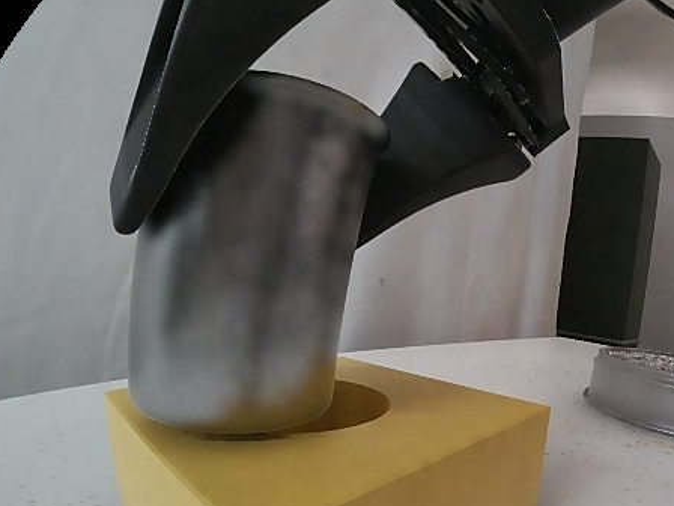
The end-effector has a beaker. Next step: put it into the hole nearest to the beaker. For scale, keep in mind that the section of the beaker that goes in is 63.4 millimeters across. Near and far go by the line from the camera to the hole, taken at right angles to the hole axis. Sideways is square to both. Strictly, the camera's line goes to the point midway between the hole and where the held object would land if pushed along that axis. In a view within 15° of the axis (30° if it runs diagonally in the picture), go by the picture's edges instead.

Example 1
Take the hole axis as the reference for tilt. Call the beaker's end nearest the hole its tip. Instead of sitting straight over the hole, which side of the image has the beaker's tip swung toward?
Left
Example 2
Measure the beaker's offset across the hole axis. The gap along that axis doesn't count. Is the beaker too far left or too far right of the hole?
left
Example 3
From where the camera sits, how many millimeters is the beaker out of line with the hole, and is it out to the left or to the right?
20 mm, to the left
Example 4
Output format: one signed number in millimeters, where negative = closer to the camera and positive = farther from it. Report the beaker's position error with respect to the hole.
-9
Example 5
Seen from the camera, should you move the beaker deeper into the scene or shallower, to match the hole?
Deeper
